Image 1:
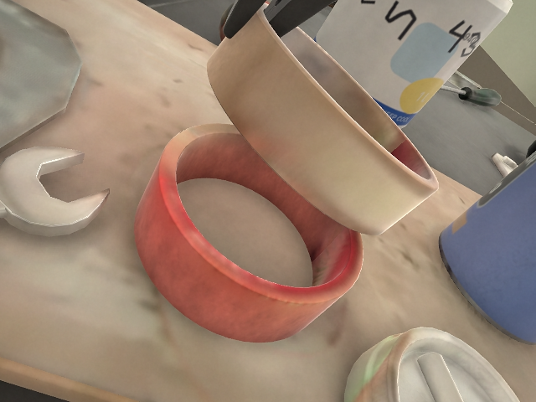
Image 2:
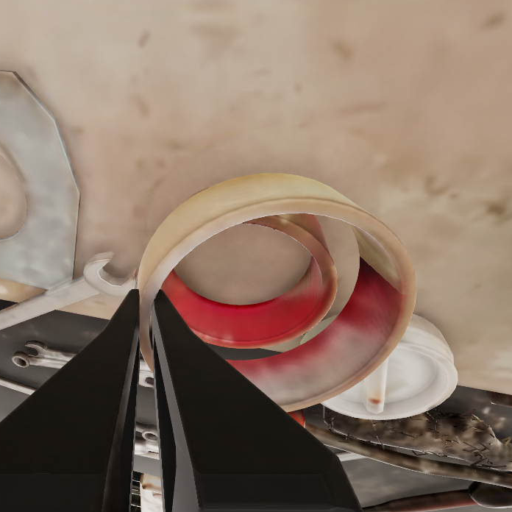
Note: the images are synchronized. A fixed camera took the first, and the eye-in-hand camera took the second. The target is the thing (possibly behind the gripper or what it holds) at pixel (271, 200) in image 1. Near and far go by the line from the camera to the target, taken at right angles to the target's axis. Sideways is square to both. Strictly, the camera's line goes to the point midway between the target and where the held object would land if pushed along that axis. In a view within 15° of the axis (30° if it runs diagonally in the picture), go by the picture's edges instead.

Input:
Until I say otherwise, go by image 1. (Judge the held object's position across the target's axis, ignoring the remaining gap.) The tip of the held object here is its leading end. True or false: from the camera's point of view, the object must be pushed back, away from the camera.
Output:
False

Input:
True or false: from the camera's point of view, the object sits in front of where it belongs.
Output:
False

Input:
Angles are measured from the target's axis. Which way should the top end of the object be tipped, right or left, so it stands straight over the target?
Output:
It should be tipped left.

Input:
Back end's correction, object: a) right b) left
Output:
b

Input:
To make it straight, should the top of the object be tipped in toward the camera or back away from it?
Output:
It should be tipped 11.8 degrees in toward the camera.
